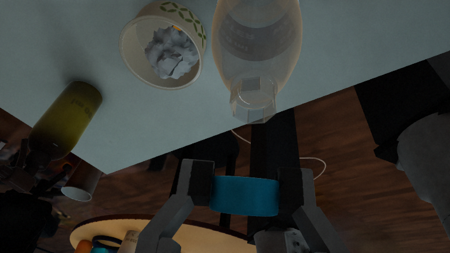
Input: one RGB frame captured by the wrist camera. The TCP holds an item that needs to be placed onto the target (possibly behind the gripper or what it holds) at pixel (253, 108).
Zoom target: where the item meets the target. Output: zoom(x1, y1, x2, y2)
zoom(150, 70, 320, 240)
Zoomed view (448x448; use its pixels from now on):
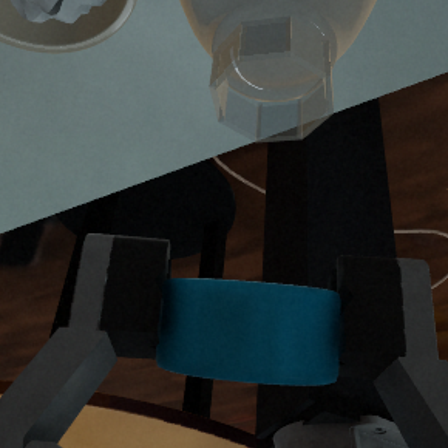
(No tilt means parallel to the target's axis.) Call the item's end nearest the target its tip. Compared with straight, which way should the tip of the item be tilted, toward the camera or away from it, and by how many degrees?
Away from the camera, 29°
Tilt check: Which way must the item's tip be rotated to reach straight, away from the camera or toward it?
The tip must be rotated 29° away from the camera.
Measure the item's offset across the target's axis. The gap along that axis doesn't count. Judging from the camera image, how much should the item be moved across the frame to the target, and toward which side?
2.2 mm toward the right
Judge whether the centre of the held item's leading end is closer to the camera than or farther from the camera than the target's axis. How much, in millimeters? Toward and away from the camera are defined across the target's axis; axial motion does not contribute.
10.1 mm farther
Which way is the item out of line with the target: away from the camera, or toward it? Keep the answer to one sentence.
It is out of line away from the camera.
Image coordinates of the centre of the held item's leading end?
[250, 285]
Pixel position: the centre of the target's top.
[271, 100]
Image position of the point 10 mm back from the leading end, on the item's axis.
[247, 344]
